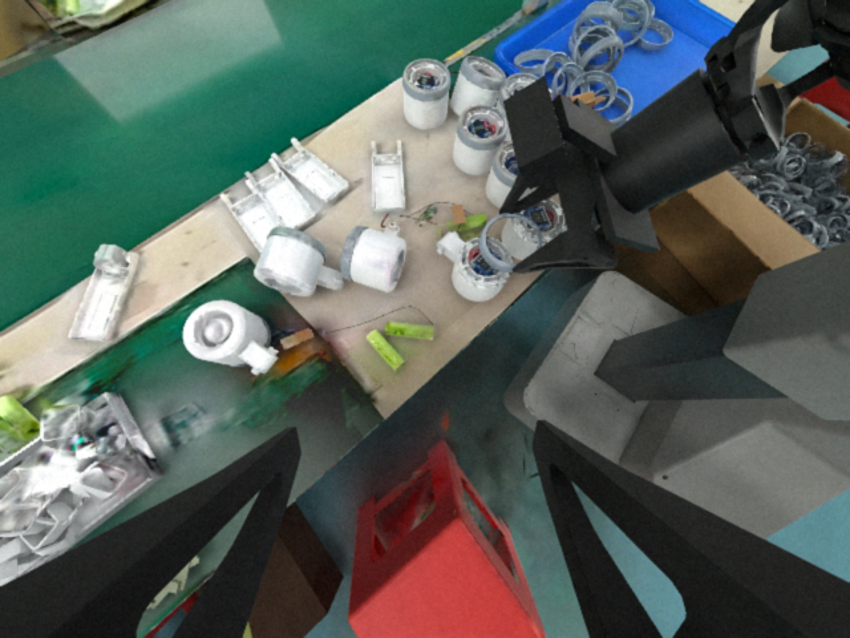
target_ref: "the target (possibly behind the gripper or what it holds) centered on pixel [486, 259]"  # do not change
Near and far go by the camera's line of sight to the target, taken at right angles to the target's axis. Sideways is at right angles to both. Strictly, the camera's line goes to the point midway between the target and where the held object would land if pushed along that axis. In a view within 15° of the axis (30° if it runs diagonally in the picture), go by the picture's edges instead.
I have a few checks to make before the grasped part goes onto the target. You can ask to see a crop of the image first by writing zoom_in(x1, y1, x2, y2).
zoom_in(430, 200, 570, 340)
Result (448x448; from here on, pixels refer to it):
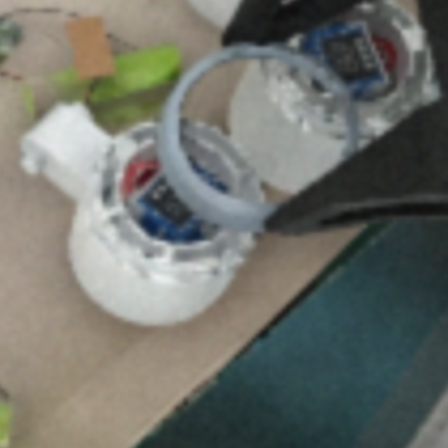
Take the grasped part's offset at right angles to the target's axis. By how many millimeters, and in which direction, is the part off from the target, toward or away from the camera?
22.5 mm away from the camera
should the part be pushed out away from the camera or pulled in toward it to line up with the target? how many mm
pulled in toward the camera, 22.5 mm
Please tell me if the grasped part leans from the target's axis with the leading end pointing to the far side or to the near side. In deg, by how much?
Far side, 7°
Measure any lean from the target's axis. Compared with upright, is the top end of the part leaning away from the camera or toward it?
toward
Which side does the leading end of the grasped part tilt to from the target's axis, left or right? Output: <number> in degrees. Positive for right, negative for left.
3
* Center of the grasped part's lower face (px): (255, 142)
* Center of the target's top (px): (179, 189)
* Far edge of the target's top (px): (213, 126)
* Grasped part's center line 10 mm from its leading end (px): (261, 127)
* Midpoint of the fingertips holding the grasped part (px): (255, 136)
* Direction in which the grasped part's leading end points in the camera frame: [0.08, 0.19, 0.98]
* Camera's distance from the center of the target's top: 30.7 cm
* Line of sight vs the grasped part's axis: 27°
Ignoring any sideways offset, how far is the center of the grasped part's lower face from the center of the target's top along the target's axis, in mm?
Unclear from this far: probably 0 to 14 mm. A closer look would help.
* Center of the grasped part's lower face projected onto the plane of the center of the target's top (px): (248, 152)
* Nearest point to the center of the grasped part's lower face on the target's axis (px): (184, 179)
